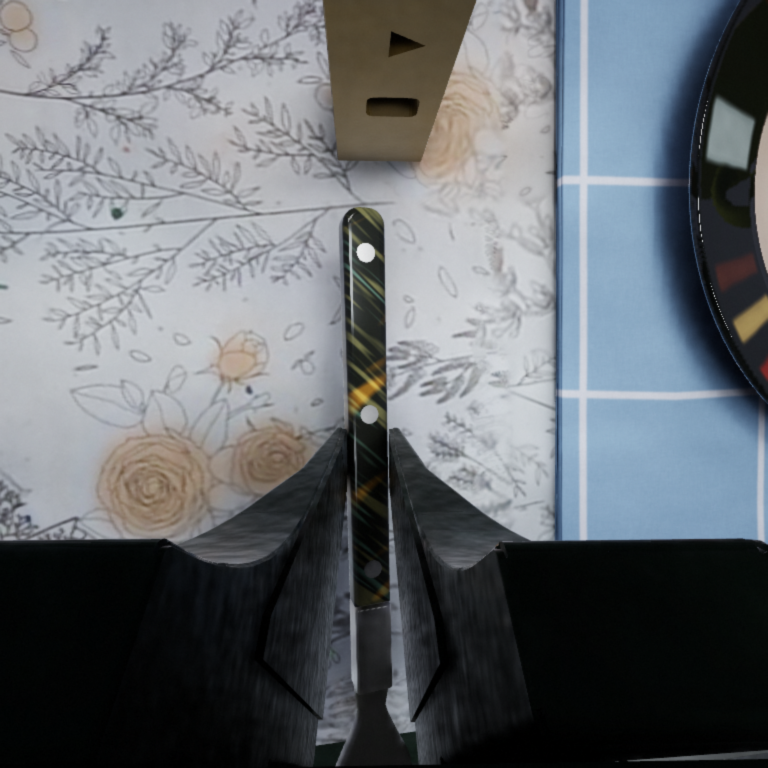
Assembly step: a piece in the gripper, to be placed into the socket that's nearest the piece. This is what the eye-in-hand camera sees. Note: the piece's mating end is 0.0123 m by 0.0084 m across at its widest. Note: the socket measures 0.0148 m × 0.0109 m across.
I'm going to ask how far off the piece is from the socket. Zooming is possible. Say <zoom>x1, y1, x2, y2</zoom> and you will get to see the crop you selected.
<zoom>230, 0, 610, 380</zoom>
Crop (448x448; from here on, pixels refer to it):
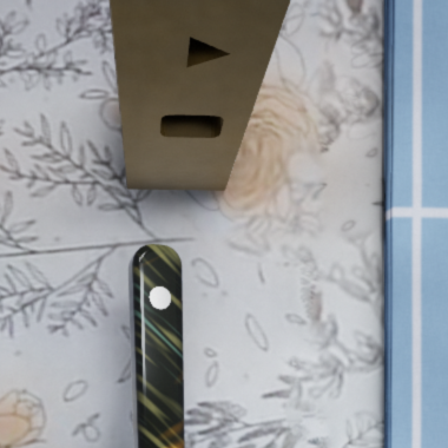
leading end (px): (154, 247)
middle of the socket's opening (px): (191, 126)
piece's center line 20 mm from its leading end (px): (156, 329)
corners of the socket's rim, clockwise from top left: (161, 114), (224, 115), (219, 138), (160, 136)
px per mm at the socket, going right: 4.1
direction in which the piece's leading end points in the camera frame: [-0.02, -1.00, -0.07]
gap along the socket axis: 28.4 mm
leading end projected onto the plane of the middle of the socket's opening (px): (153, 127)
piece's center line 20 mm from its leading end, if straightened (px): (155, 329)
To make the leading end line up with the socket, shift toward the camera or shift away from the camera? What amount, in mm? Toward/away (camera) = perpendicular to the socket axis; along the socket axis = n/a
0.2 mm toward
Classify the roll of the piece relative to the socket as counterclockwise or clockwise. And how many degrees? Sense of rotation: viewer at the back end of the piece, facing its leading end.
14.4° clockwise
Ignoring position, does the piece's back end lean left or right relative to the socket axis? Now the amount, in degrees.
0.8° right
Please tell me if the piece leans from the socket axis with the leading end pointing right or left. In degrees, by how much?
0.8° left
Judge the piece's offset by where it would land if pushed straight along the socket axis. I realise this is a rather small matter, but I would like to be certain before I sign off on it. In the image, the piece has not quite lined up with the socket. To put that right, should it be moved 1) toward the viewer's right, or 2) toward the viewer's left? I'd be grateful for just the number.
1
